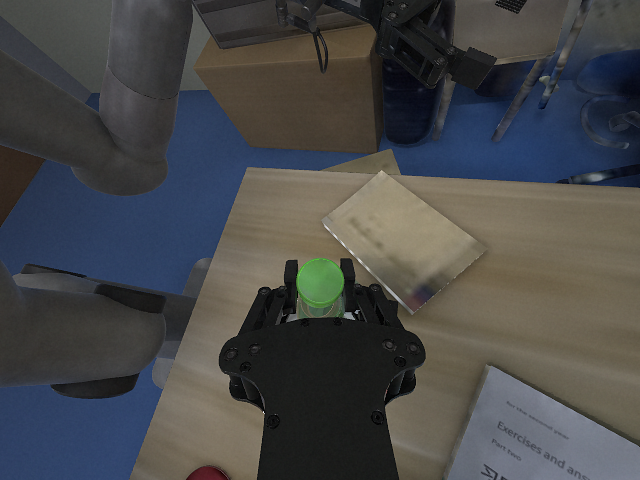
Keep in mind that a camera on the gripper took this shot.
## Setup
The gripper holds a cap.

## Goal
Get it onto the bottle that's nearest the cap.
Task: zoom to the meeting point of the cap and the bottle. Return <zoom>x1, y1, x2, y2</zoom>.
<zoom>240, 230, 370, 360</zoom>
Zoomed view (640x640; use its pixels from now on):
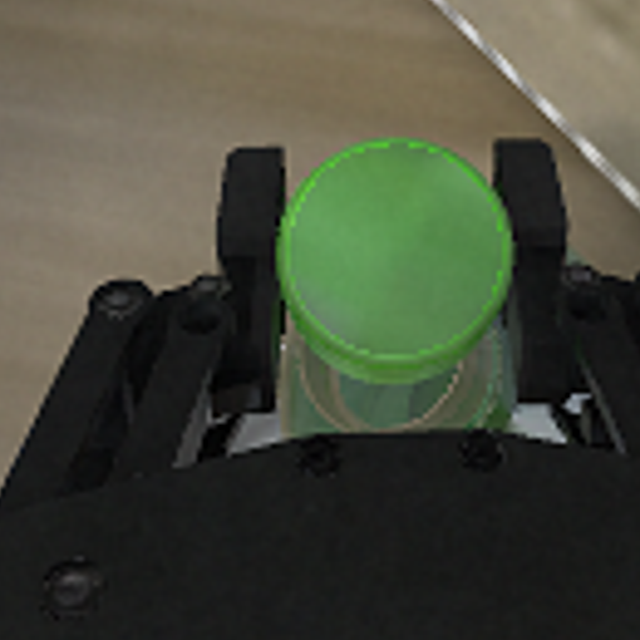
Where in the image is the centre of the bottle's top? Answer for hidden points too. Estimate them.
(382, 346)
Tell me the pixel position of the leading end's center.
(392, 271)
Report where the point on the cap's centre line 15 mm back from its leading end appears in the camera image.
(392, 249)
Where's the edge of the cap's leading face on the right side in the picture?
(502, 271)
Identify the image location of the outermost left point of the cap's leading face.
(282, 272)
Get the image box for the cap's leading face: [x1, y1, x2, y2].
[283, 165, 502, 384]
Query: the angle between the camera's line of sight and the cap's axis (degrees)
10 degrees
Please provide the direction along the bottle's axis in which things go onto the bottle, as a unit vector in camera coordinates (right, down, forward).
[0.25, 0.35, 0.90]
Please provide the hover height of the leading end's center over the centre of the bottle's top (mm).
4.7 mm
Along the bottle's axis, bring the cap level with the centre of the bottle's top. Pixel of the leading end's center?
(401, 278)
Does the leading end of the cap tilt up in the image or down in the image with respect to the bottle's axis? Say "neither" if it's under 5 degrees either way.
neither
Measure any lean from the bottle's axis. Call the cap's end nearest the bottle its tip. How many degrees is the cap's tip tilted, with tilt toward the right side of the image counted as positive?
-15°
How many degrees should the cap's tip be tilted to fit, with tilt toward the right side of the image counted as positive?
15°
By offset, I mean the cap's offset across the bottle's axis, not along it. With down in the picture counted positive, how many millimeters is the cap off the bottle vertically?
-9.3 mm
